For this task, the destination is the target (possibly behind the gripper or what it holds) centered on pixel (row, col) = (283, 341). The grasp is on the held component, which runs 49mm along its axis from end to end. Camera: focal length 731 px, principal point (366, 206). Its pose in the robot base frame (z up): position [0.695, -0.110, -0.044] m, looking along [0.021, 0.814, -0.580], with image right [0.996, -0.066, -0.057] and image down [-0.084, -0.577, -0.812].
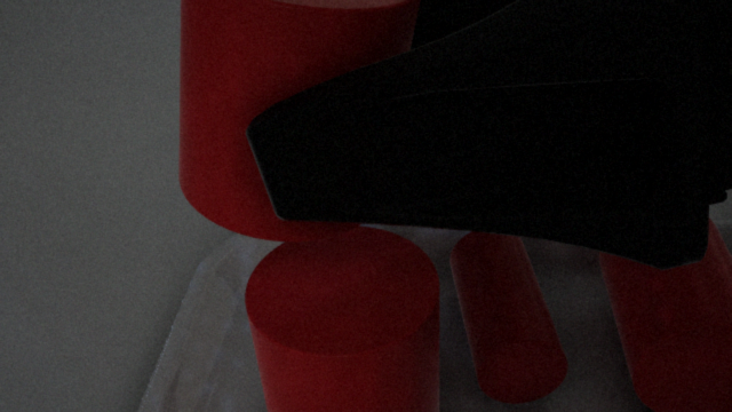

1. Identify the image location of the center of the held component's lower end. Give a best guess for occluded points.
(281, 180)
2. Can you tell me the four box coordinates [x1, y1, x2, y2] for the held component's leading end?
[178, 129, 380, 243]
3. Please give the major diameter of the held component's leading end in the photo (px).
202
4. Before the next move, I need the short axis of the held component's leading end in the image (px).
112
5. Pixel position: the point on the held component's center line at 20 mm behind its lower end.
(290, 101)
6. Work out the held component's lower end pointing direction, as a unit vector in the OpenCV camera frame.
[-0.15, 0.81, 0.57]
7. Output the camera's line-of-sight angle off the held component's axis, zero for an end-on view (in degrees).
56.3
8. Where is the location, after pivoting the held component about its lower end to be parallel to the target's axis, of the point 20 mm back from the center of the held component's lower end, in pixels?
(269, 101)
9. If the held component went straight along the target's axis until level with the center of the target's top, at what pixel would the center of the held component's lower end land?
(293, 257)
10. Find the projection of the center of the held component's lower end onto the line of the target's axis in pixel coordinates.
(333, 204)
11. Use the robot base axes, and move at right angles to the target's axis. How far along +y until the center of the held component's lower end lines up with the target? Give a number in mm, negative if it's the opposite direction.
-11
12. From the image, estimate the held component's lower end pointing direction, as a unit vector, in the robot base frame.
[-0.21, 0.01, -0.98]
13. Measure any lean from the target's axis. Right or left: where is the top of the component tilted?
right
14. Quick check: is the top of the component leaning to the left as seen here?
No.
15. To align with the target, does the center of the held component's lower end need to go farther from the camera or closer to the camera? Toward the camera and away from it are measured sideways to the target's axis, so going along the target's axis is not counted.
Closer
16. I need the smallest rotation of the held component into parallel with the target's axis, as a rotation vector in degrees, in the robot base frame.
[0, -12, 0]
